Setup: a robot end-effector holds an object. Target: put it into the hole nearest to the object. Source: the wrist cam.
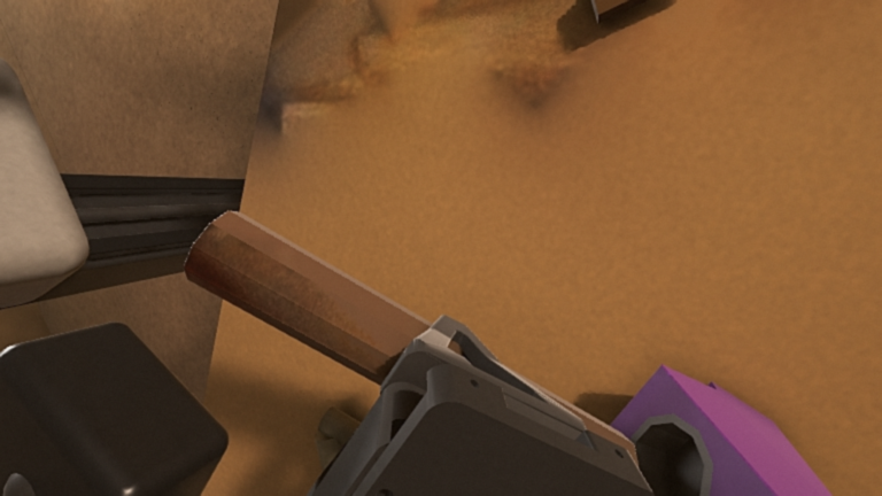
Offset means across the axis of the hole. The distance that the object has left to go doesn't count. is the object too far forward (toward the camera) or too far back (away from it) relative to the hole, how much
too far back, 25 mm

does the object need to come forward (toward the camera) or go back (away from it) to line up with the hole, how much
forward, 25 mm

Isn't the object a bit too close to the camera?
No

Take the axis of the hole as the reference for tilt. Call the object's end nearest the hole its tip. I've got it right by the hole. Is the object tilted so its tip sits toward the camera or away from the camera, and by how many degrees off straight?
Tip toward the camera, 4°

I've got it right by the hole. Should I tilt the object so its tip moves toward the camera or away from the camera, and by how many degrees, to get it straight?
Tip away from the camera, 4°

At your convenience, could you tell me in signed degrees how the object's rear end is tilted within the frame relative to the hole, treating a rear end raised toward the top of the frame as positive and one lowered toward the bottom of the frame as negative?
+7°

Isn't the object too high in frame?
No

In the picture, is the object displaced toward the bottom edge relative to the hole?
Yes
